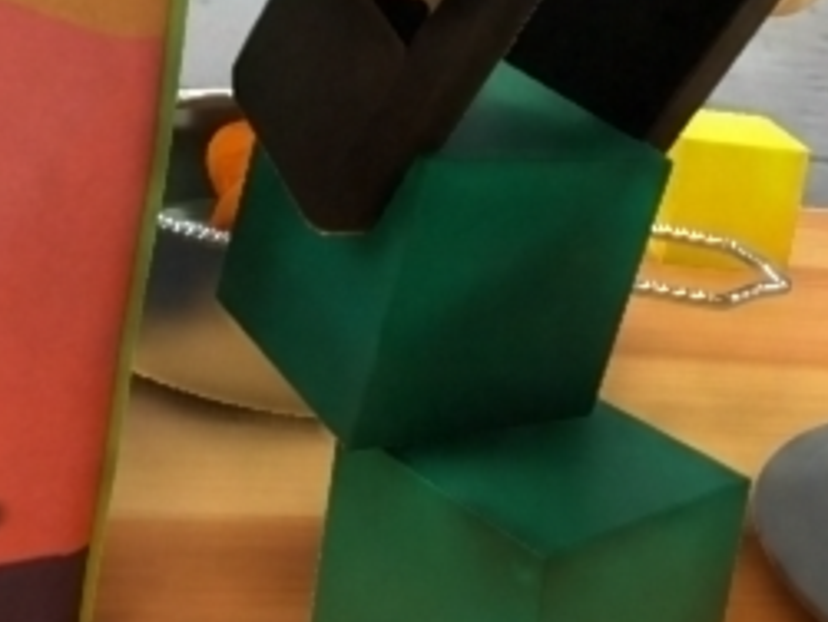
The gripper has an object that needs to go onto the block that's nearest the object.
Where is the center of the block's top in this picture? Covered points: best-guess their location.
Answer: (547, 449)
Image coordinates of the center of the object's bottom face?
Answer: (402, 358)
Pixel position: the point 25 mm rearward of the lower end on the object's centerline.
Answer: (464, 138)
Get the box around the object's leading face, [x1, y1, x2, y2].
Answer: [212, 283, 592, 455]
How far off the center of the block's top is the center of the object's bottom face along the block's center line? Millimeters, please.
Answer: 3.1 mm
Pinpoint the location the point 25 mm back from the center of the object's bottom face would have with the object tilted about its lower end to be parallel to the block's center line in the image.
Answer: (436, 125)
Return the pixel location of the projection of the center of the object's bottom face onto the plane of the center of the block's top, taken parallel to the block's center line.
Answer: (398, 386)
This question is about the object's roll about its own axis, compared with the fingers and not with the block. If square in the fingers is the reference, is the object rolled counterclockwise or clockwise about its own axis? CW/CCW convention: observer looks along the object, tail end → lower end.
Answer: clockwise
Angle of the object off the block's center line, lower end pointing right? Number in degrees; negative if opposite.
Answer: -7
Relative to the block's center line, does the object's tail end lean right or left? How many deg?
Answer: right, 7°
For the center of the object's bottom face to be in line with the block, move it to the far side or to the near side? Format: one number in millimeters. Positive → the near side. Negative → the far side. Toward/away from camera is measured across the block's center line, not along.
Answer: 10.3
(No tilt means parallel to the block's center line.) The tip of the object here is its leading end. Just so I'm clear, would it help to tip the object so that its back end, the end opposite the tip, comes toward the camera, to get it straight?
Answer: No
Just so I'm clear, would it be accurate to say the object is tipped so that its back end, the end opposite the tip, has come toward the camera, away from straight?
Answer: Yes
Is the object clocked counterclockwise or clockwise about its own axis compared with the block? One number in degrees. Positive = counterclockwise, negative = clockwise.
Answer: -7
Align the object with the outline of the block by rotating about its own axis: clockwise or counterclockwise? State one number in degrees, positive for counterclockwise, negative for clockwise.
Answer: 7
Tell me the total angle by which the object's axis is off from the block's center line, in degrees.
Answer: 9°
